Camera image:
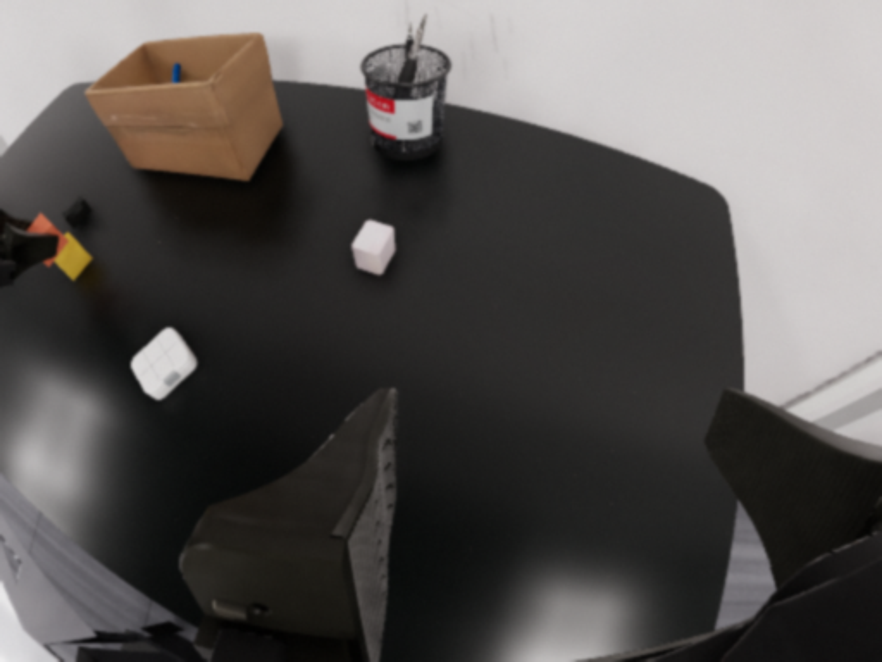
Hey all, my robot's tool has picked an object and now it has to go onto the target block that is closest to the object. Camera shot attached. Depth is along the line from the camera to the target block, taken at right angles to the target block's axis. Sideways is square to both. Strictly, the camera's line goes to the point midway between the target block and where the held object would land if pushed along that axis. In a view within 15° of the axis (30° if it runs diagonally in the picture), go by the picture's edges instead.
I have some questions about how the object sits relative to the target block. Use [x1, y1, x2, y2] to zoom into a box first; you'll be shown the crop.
[0, 160, 180, 340]
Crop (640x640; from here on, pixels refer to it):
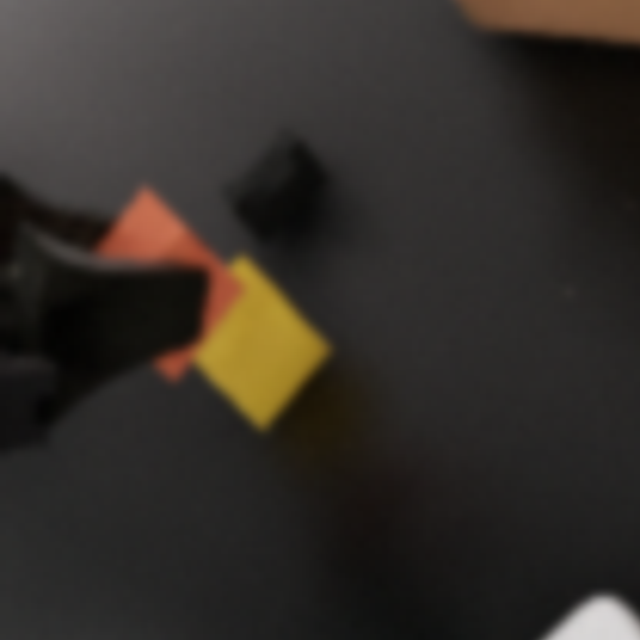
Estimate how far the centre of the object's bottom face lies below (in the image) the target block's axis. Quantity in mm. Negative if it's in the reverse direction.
7.6
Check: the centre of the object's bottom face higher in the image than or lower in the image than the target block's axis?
Lower
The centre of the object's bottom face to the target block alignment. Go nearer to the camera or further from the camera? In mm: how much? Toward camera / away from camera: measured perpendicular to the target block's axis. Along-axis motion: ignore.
Unclear from this view: probably between 0.0 mm and 17.0 mm further. I'd look again from closer, or from another side.
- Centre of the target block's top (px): (224, 313)
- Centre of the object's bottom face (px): (190, 313)
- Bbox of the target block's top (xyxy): [171, 253, 280, 377]
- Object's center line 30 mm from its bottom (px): (133, 260)
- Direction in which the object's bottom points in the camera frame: [-0.08, 0.36, 0.93]
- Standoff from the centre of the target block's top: 17.4 mm
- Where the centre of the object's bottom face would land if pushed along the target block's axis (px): (221, 345)
